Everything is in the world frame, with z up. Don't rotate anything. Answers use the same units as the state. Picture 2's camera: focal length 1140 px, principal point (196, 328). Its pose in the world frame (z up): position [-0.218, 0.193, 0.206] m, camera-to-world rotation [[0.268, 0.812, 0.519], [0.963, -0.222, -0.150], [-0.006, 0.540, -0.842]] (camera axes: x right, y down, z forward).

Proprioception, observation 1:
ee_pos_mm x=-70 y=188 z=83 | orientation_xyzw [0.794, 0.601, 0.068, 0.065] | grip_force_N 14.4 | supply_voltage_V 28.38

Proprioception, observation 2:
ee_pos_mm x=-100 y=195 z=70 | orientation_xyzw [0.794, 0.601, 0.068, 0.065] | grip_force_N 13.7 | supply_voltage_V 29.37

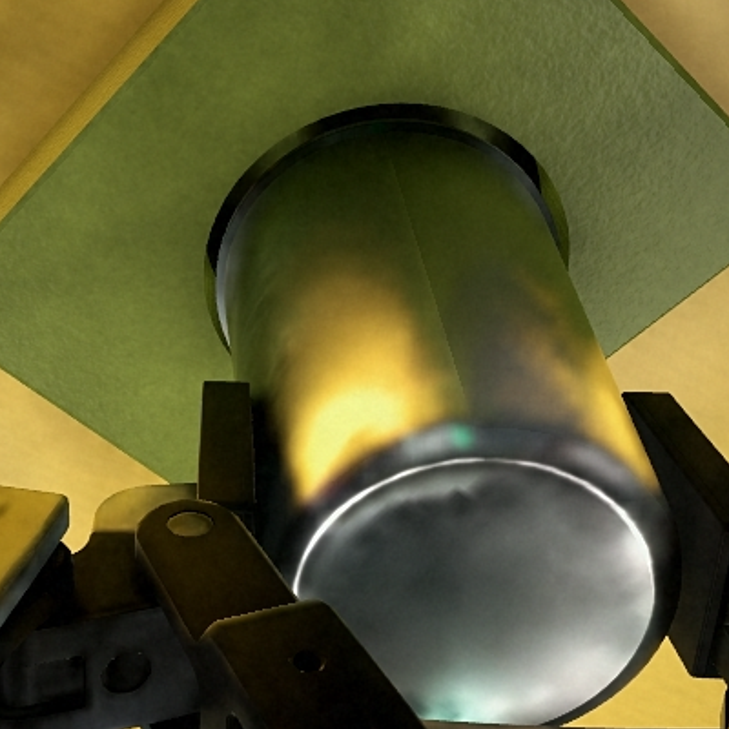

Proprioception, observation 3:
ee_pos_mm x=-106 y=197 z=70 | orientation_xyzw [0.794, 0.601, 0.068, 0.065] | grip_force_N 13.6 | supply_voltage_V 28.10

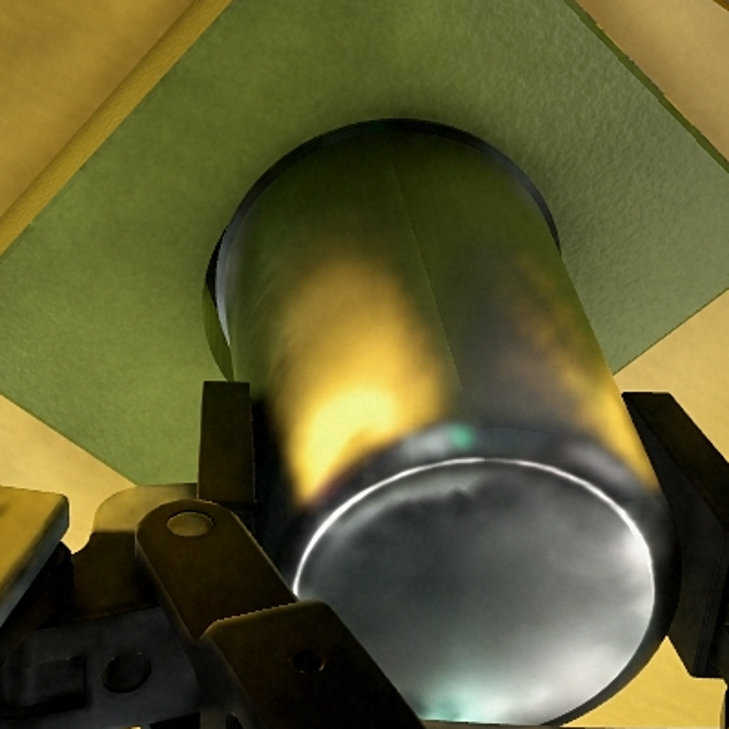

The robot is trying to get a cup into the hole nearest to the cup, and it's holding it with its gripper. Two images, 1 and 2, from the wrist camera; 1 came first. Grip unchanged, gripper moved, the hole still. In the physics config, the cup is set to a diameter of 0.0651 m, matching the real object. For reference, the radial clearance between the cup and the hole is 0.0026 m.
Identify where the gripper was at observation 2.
x=-100 y=195 z=70
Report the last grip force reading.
13.6 N
